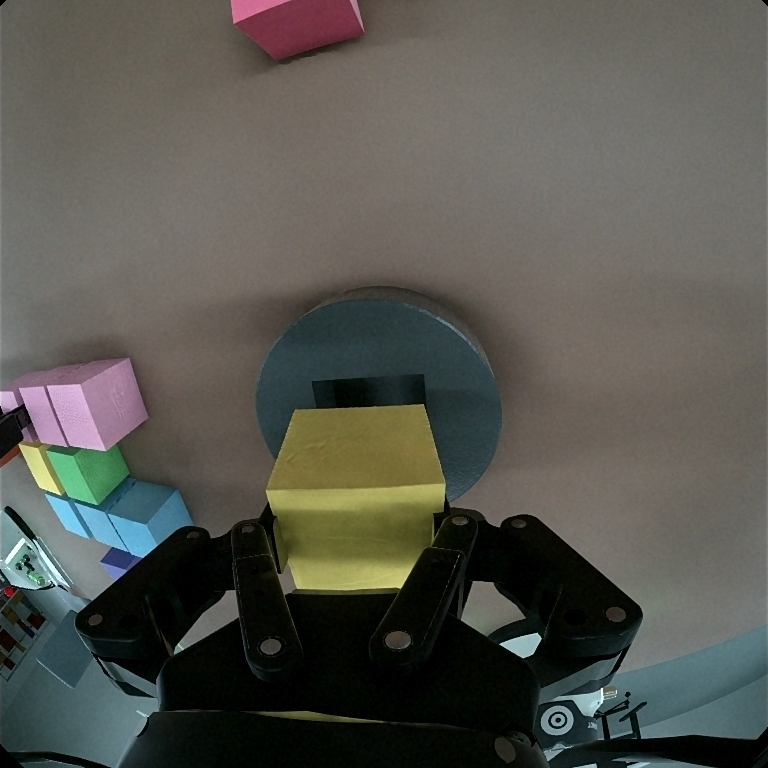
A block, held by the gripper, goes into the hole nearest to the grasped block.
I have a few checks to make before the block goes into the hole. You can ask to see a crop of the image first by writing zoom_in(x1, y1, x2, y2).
zoom_in(210, 270, 510, 570)
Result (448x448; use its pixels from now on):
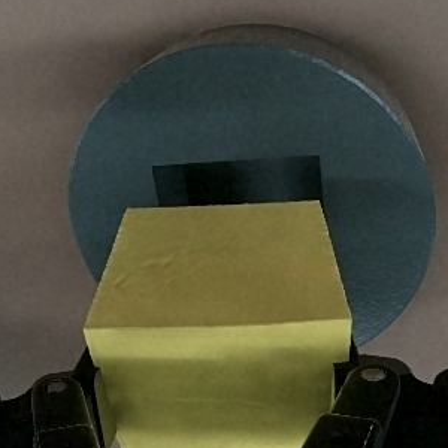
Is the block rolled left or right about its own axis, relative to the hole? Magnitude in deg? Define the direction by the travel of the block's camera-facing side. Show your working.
Across its leading end, its midline runs from (138, 283) to (318, 276)
Matched to the hole, that would run from (140, 289) to (318, 270)
So it's rolled about 5° right
=> 5° right
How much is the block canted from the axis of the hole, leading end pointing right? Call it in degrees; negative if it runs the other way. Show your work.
Leading end at (227, 281)
50 mm back along its center line: (224, 388)
If it were straight, that would be at (194, 385)
The difference has a component of 29.2 px right
At about 3.71 px/mm, that's 29.2 / 3.71 = 7.9 mm
Its rear end leans asin(7.9 / 50) = 9° that way, so its leading end points left
=> -9
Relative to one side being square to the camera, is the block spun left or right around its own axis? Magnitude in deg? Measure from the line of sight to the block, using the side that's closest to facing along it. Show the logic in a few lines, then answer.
Across its leading end, its midline runs from (138, 283) to (318, 276)
Square to the camera, that would run from (137, 276) to (318, 283)
So it's rolled about 6° left
=> 6° left
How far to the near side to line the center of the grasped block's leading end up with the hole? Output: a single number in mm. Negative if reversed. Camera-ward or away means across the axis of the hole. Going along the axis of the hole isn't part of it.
-0.1
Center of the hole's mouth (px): (243, 234)
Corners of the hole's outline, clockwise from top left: (150, 165), (319, 155), (330, 296), (179, 298)
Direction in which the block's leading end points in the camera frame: [-0.03, -0.42, 0.91]
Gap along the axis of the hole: 32.2 mm
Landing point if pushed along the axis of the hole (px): (243, 233)
